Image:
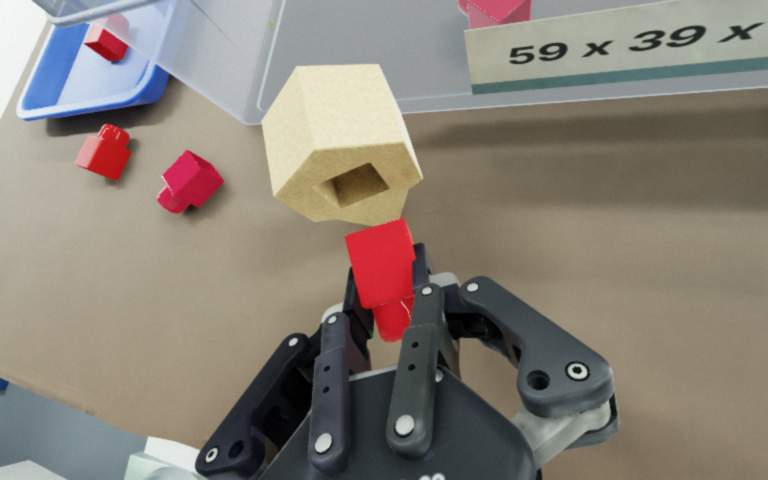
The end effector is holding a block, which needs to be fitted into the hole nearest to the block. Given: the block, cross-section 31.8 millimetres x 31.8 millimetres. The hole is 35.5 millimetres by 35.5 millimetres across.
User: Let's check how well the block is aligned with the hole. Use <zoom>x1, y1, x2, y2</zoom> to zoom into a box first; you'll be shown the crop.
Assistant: <zoom>240, 70, 510, 340</zoom>
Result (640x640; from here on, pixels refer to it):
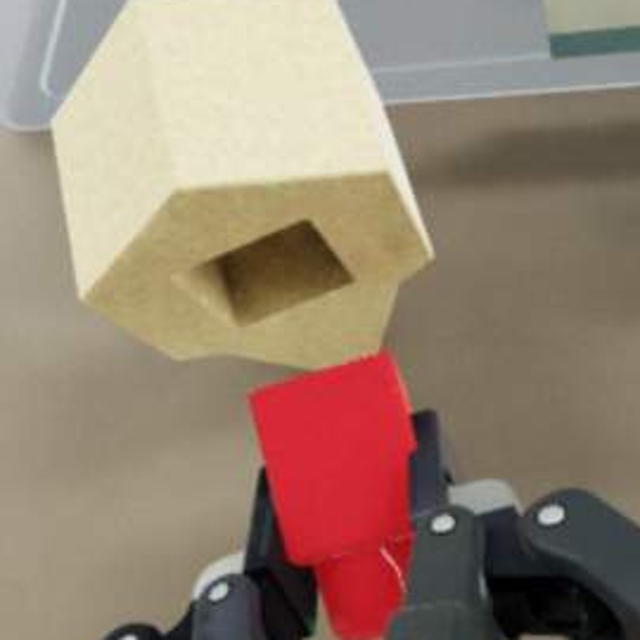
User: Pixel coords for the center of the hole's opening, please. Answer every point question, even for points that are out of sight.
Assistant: x=267, y=279
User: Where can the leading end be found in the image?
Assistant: x=330, y=387
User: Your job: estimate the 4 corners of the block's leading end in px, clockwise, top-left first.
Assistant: x=245, y=392, x=388, y=348, x=403, y=382, x=282, y=419
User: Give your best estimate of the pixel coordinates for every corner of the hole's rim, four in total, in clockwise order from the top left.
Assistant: x=167, y=277, x=308, y=217, x=356, y=281, x=234, y=330
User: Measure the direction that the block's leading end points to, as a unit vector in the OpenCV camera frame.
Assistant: [-0.25, -0.94, 0.24]
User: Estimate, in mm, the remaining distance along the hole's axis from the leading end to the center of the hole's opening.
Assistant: 32.0 mm
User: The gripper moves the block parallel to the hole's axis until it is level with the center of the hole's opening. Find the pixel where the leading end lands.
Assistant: x=298, y=268
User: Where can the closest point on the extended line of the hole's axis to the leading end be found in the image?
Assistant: x=297, y=397
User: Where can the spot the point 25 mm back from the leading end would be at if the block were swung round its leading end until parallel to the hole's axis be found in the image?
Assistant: x=358, y=489
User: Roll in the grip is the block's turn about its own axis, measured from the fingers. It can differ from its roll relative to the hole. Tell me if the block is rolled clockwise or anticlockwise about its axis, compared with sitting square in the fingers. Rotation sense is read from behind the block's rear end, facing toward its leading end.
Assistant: clockwise
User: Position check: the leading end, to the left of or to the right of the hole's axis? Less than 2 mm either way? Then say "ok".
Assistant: right
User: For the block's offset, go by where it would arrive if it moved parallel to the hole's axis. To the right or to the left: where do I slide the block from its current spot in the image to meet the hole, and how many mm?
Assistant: To the left, 7.8 mm
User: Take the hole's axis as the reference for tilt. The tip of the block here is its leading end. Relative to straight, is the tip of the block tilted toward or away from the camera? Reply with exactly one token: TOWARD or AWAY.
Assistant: TOWARD
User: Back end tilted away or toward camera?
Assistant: away
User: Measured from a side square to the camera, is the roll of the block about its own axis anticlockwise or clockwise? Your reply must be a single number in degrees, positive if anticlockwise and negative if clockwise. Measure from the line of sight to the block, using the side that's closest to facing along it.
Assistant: +7
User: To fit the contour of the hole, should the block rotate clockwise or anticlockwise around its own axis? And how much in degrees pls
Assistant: 7° anticlockwise
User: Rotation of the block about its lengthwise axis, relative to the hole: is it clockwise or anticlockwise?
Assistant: clockwise
